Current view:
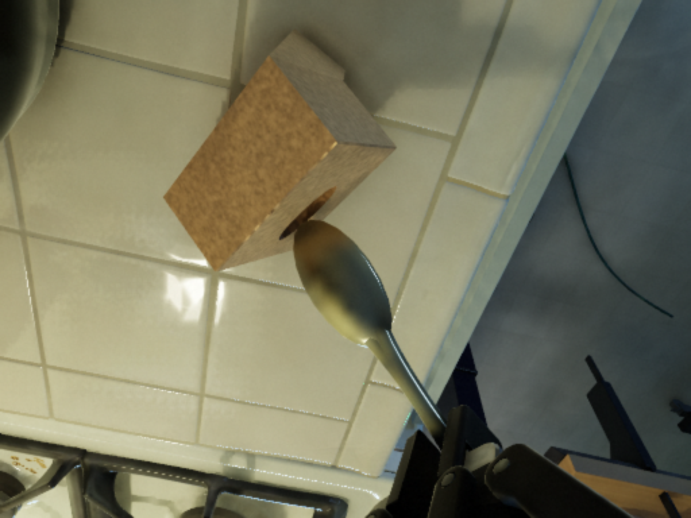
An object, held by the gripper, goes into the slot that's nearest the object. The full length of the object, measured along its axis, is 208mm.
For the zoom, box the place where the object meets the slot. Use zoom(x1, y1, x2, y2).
zoom(140, 70, 510, 440)
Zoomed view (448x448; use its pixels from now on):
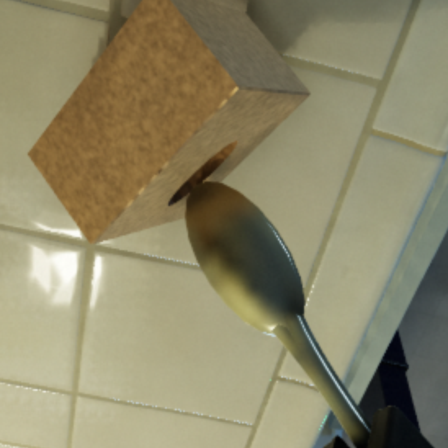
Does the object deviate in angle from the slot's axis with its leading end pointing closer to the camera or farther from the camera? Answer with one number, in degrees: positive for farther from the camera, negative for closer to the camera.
5
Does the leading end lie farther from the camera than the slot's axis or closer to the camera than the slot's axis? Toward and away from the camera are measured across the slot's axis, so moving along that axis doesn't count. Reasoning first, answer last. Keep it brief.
Leading end at (193, 186), slot at (201, 174)
Gap along the axis ≈ 0.1 mm
Pushed straight in, it lands at (193, 186)
Its miss has a component of 4.5 px farther from the camera
Scale that way ≈ 0.8 px/mm
Offset = 4.5 / 0.8 = 5.6 mm
So: Farther
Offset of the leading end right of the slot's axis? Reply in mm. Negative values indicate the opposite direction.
-4.7
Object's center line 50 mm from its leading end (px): (275, 307)
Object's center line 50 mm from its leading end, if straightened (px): (281, 304)
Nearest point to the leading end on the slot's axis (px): (202, 174)
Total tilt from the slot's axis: 6°
